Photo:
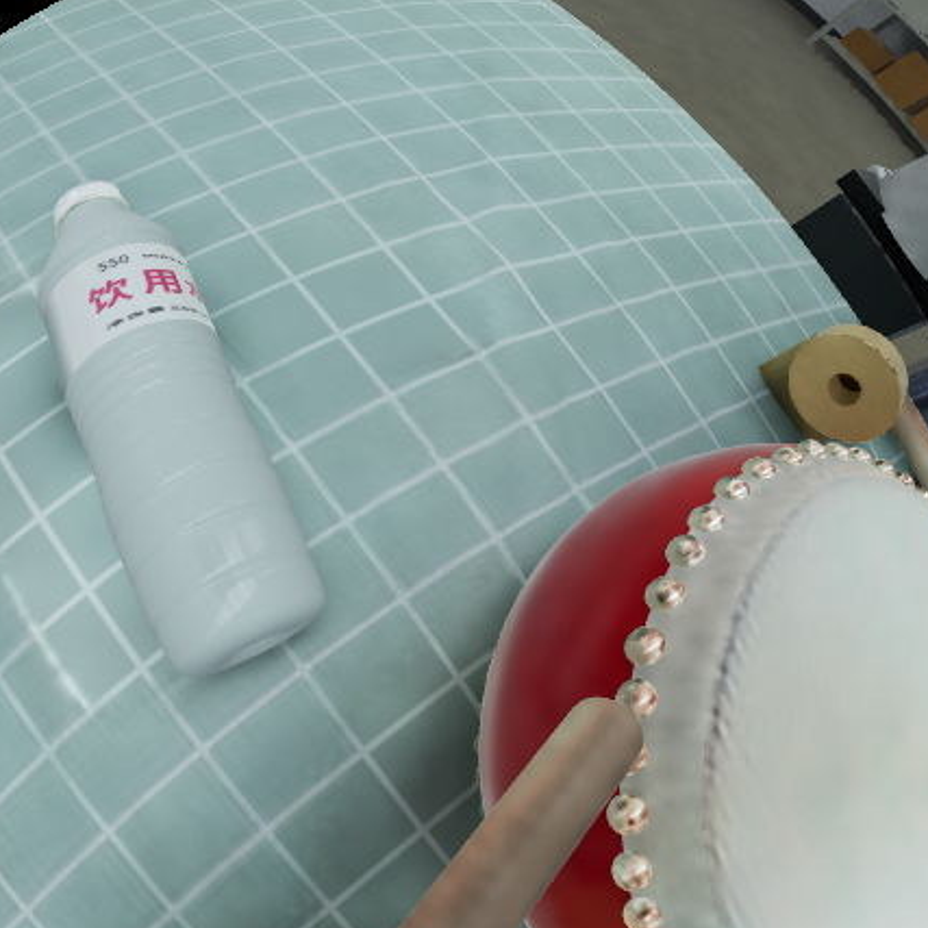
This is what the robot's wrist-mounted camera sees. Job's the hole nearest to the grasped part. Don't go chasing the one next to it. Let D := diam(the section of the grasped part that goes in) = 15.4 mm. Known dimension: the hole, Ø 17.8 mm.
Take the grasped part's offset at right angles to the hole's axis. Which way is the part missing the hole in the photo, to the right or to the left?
It's missing it to the right.

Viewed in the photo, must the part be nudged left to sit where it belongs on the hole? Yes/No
Yes

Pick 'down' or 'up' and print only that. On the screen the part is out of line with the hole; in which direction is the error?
up

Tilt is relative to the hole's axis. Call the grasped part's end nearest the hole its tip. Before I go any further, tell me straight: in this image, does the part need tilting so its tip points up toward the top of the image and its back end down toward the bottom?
No

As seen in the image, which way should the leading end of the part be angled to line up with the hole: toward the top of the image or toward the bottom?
bottom
